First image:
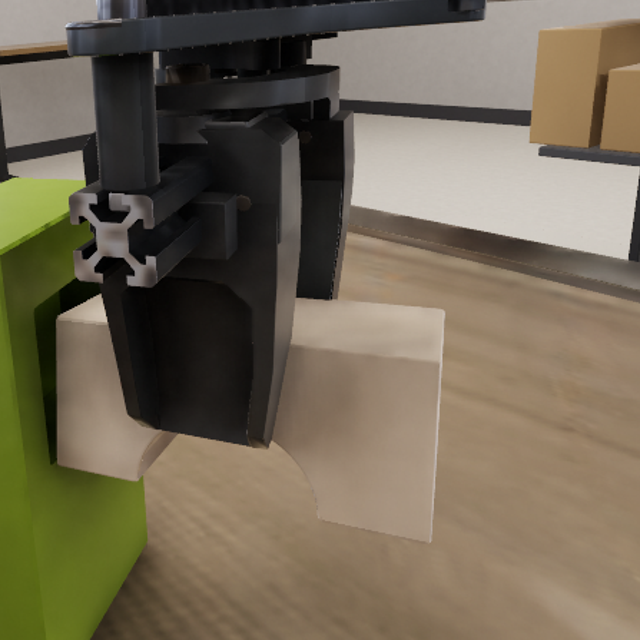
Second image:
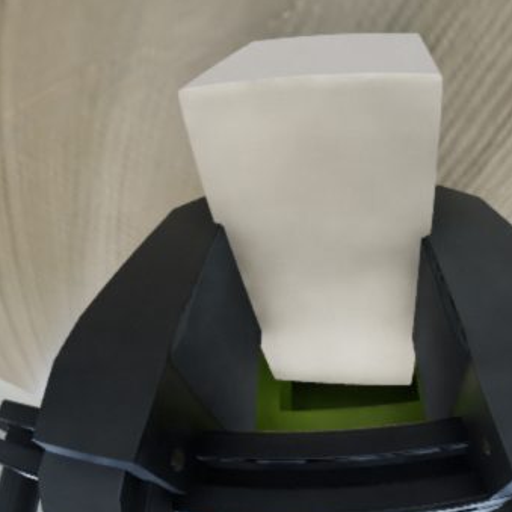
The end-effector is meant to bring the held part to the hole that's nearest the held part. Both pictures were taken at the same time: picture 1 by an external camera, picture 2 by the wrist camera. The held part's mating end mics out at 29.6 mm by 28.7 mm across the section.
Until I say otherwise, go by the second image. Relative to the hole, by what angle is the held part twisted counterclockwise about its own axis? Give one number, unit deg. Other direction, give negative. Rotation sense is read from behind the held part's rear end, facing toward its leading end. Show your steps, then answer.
Across its leading end, its midline runs from [286, 330] to [409, 334]
Matched to the hole, that would run from [285, 337] to [408, 327]
So it's rolled about 8° clockwise
Answer: -8

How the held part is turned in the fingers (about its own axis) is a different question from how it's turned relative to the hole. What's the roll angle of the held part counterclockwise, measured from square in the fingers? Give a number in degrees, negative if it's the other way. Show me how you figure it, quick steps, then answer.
Across its leading end, its midline runs from [286, 330] to [409, 334]
Square in the fingers, that would run from [285, 337] to [408, 328]
So it's rolled about 7° clockwise
Answer: -7

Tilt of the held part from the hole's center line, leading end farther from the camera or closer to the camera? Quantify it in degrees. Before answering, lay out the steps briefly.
Leading end at [346, 333]
50 mm back along its center line: [327, 133]
If it were straight, that would be at [330, 132]
The difference has a component of 0.7 px closer to the camera
At about 2.55 px/mm, that's 0.7 / 2.55 = 0.3 mm
Its rear end leans asin(0.3 / 50) = 0° that way
Answer: 0°

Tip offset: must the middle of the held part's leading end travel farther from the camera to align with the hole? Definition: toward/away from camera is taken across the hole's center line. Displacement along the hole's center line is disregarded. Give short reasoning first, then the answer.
The second image: leading end at [346, 333], hole at [350, 346]
The first image: leading end at [90, 366], hole at [83, 351]
Let g be the gap along the axis, d the offset away from the second image's camera, and s the offset to the right in the second image
s ≈ -0.6 mm
In the second image it looks 3.3 mm out along the axis: 0.56 g + 0.83 d = 3.3
In the first image it looks 1.7 mm out along the axis: 0.9 g + 0.22 d - 0.39 s = 1.7
Solving: g = 0.8 mm, d = 3.4 mm
Answer: No

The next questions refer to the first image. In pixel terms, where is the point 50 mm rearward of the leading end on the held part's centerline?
[354, 405]

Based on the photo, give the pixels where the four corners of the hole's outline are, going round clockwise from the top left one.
[33, 309], [113, 250], [123, 384], [50, 467]

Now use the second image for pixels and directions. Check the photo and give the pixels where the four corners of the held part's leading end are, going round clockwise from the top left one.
[296, 287], [408, 289], [411, 388], [274, 381]

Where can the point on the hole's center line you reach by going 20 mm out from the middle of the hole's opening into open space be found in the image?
[345, 288]

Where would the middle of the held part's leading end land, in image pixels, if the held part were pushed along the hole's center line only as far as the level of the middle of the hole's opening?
[347, 335]

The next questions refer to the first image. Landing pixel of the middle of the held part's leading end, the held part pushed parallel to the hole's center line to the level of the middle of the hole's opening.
[86, 365]
